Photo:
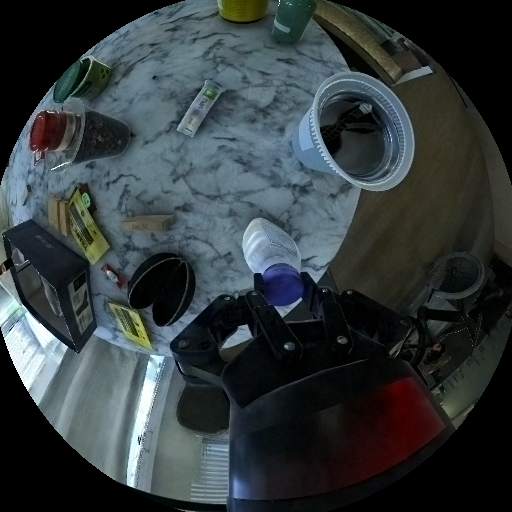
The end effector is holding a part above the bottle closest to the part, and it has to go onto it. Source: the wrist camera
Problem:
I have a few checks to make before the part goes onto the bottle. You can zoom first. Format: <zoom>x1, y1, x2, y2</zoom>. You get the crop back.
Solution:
<zoom>220, 230, 320, 330</zoom>
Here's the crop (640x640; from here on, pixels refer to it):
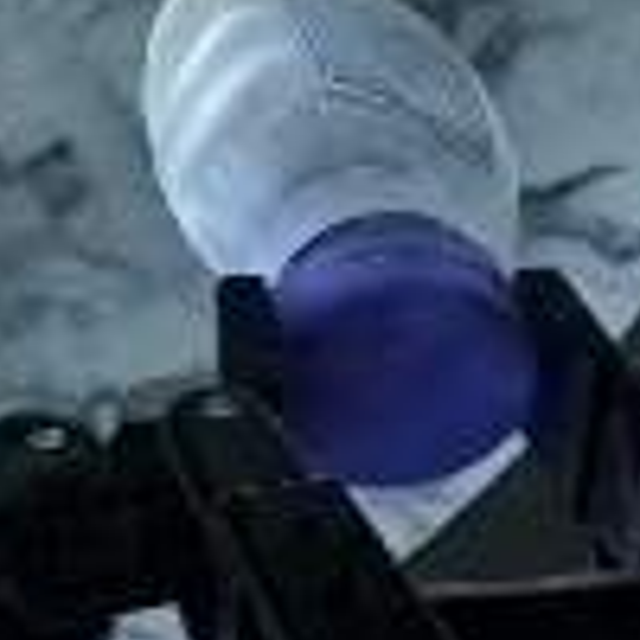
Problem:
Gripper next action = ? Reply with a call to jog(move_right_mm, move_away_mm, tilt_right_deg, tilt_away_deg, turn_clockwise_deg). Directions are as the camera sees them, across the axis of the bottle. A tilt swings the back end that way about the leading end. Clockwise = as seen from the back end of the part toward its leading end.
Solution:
jog(0.0, 0.0, 3, -8, 0)
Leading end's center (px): (388, 330)
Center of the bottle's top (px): (383, 314)
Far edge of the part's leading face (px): (414, 418)
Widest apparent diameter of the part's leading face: 265 px
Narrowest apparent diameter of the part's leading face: 198 px
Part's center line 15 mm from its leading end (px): (403, 403)
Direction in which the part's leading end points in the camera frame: [-0.04, -0.56, 0.83]
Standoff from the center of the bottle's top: 0.44 cm
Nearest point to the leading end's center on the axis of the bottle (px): (388, 330)
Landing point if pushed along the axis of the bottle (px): (383, 314)
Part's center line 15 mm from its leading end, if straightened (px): (405, 391)
